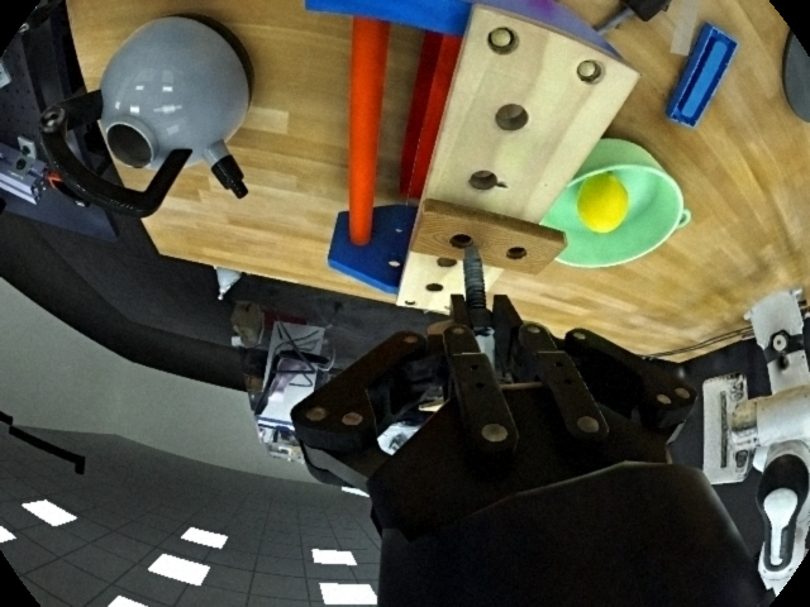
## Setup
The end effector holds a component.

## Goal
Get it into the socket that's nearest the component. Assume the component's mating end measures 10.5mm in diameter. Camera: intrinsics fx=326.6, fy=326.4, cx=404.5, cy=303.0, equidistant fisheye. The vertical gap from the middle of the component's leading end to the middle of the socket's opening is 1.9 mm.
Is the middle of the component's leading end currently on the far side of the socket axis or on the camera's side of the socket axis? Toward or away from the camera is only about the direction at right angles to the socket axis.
Far side
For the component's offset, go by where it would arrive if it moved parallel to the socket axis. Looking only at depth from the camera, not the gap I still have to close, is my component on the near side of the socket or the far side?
It's on the far side.
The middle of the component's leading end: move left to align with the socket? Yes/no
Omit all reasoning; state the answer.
Yes
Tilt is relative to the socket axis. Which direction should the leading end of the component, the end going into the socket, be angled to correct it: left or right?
right
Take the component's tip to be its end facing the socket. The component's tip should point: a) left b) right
b
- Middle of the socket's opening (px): [461, 241]
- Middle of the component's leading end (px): [471, 249]
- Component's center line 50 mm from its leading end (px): [478, 329]
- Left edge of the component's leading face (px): [464, 249]
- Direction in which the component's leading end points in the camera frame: [0.02, -0.90, 0.44]
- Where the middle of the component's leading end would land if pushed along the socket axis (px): [471, 246]
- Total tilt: 3°
